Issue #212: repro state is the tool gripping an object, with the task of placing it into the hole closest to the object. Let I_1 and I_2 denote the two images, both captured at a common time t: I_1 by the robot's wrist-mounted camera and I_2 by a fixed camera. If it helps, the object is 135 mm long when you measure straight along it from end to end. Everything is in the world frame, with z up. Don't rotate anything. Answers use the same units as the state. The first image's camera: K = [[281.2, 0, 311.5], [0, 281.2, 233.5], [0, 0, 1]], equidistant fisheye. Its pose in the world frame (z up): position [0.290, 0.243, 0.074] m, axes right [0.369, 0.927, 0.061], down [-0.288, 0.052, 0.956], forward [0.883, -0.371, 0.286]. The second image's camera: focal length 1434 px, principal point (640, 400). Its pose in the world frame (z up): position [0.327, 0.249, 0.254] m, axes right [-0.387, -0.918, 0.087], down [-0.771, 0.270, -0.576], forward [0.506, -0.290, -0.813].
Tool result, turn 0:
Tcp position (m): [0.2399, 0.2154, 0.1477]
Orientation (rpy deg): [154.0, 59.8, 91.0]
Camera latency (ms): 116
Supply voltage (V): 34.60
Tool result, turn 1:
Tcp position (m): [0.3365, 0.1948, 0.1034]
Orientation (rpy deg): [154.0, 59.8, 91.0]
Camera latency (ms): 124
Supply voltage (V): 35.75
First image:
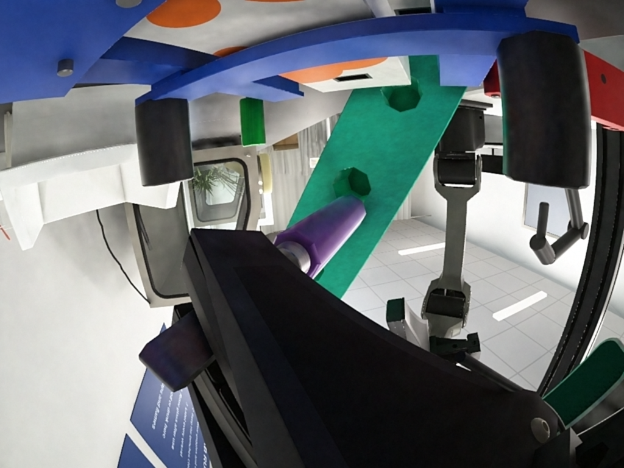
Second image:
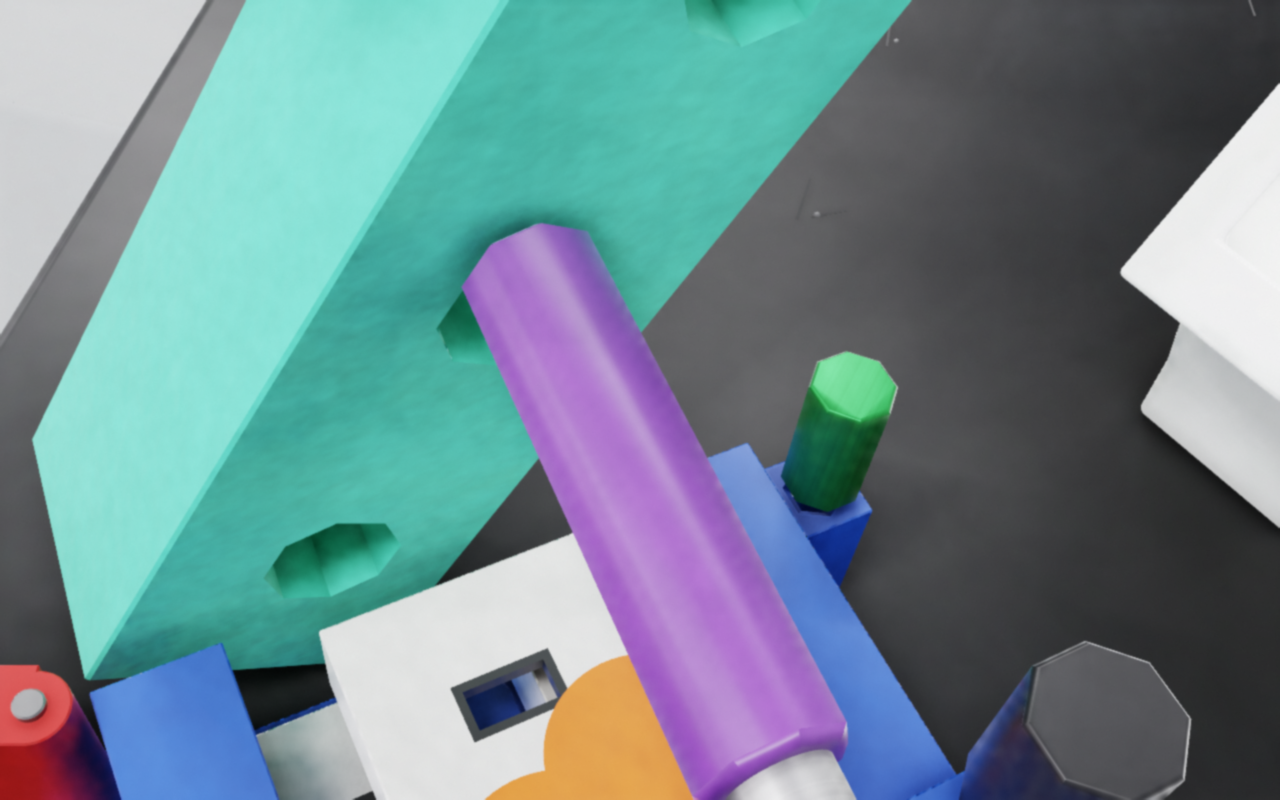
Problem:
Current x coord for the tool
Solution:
0.3365
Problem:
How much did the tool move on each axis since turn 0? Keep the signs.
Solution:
[0.0966, -0.0206, -0.0443]
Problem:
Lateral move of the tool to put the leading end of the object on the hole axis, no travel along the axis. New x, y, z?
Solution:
[0.3365, 0.1953, 0.0901]
